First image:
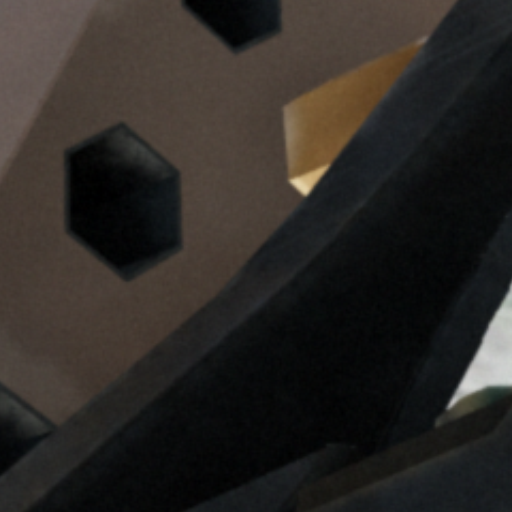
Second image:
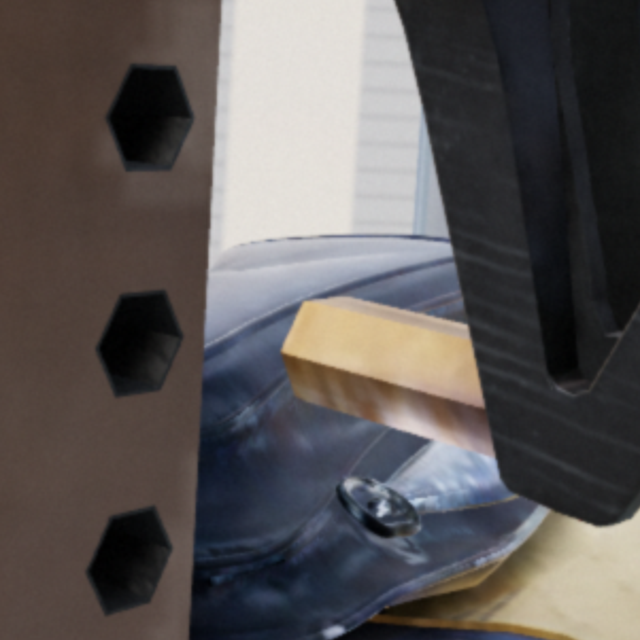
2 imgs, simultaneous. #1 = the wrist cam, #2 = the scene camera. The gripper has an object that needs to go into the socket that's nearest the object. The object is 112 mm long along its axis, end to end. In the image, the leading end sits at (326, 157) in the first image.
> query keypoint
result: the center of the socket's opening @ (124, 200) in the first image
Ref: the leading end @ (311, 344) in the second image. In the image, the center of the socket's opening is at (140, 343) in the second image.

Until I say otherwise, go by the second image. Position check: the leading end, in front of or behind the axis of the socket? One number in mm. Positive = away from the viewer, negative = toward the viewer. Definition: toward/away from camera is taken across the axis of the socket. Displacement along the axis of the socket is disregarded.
-1.4
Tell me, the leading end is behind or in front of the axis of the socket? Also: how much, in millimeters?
1.4 mm in front
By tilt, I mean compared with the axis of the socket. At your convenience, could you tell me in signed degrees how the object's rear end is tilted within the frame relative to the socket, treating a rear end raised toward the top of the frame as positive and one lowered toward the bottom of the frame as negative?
-1.9°
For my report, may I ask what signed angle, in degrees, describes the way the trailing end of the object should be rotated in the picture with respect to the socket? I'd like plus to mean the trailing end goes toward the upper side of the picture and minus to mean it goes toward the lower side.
+1.9°
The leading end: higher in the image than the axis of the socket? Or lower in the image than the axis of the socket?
Higher
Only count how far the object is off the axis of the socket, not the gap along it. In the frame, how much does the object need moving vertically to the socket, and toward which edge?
3.8 mm, toward the bottom edge
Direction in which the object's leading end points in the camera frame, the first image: [-0.77, 0.37, 0.52]
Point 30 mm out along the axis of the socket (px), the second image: (354, 394)
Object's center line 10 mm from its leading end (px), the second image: (392, 365)
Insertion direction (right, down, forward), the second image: [-0.74, -0.12, 0.67]
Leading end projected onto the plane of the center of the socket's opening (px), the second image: (139, 307)
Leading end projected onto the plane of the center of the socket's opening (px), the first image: (108, 243)
